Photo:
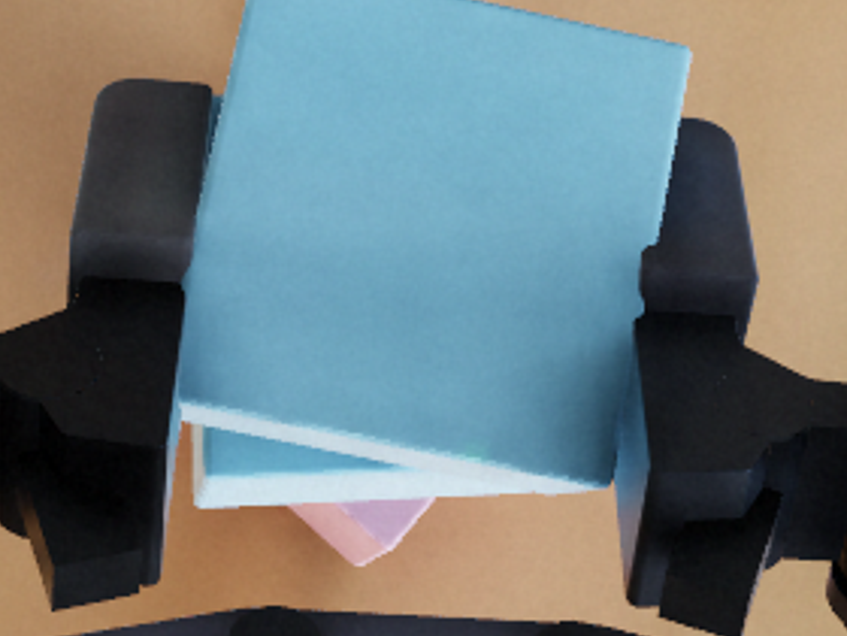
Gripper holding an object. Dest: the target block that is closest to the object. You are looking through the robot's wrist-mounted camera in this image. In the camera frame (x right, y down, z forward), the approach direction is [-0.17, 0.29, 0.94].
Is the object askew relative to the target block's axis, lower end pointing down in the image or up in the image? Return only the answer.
up

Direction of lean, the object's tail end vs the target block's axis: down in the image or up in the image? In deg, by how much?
down, 4 degrees

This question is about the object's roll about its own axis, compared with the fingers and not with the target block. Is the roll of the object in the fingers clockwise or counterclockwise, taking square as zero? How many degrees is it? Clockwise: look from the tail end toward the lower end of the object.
clockwise, 8 degrees

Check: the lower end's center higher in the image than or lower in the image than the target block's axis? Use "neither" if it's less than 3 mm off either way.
neither

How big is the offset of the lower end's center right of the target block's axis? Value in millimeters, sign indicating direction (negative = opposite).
+0.1

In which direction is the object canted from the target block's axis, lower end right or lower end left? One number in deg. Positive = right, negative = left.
+2

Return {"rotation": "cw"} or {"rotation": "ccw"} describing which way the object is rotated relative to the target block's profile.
{"rotation": "cw"}
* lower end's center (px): (402,262)
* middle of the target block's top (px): (394,276)
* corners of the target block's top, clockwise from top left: (196,92), (572,84), (595,463), (204,481)
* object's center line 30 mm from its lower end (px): (432,216)
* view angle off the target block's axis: 11 degrees
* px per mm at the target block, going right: 12.7
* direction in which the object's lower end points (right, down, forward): [-0.13, 0.23, 0.96]

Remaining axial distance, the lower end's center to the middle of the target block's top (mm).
Hard to tell when looking along the axis: about 0 to 9 mm. A look from the side would settle it.
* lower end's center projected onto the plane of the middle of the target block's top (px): (396,271)
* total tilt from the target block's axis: 4 degrees
